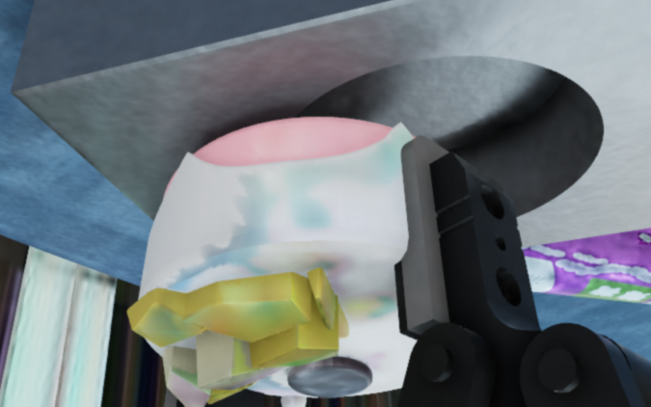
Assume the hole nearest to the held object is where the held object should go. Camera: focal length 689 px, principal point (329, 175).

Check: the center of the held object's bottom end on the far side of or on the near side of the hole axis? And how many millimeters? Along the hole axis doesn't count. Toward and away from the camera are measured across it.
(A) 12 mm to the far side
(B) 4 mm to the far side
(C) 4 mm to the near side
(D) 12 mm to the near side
B
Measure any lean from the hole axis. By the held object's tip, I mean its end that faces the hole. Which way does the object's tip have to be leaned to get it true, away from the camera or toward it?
Toward
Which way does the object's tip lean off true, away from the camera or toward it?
Away
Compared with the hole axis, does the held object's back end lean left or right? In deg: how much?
1° left
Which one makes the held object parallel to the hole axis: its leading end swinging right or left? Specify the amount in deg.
1° left
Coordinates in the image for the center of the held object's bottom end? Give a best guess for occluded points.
(318, 213)
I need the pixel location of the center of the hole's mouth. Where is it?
(435, 164)
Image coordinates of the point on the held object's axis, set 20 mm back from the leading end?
(318, 294)
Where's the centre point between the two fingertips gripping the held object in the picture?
(318, 238)
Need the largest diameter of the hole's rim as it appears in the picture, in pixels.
331
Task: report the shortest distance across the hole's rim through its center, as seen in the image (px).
176
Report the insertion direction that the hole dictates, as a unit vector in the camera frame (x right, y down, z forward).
[-0.04, -0.85, 0.53]
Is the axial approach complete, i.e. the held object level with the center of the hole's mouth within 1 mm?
No
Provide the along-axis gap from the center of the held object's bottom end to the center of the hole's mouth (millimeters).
8
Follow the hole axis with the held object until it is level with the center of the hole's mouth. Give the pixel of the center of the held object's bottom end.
(317, 183)
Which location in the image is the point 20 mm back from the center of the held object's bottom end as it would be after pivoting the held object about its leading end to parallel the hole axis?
(320, 298)
